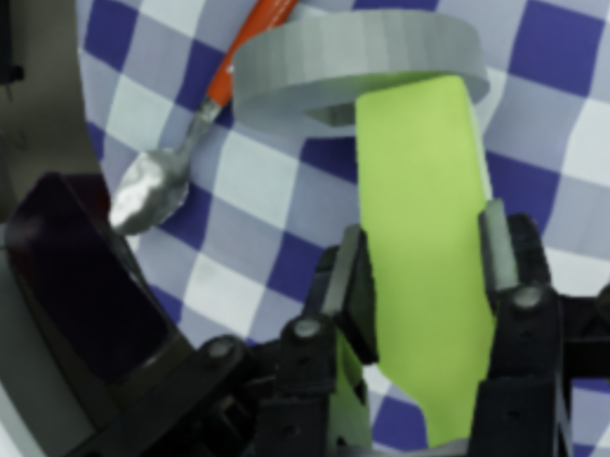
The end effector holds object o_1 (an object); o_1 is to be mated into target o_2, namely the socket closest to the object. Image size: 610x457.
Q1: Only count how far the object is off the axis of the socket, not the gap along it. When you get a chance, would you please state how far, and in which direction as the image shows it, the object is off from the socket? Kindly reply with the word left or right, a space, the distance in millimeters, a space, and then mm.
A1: right 18.8 mm
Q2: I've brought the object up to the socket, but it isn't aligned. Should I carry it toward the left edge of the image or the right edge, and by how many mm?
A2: The left edge, 18.8 mm
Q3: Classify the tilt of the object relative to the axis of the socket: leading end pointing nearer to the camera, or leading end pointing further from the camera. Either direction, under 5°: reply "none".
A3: further
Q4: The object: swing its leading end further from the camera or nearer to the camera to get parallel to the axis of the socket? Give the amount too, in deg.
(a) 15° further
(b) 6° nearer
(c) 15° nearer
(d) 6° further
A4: c
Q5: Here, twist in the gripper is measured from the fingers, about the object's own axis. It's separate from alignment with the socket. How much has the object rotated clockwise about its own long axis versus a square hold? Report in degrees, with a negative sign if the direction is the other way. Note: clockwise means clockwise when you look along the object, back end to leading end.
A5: -2
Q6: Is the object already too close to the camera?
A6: Yes
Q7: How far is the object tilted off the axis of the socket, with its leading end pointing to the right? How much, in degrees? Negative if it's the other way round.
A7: 3
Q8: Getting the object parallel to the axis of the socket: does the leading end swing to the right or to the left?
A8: left
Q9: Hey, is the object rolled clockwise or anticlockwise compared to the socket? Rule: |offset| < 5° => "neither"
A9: neither
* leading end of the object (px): [418, 105]
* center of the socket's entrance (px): [363, 112]
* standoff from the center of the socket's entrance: 4.1 mm
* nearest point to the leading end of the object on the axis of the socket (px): [364, 123]
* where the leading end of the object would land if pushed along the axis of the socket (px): [416, 93]
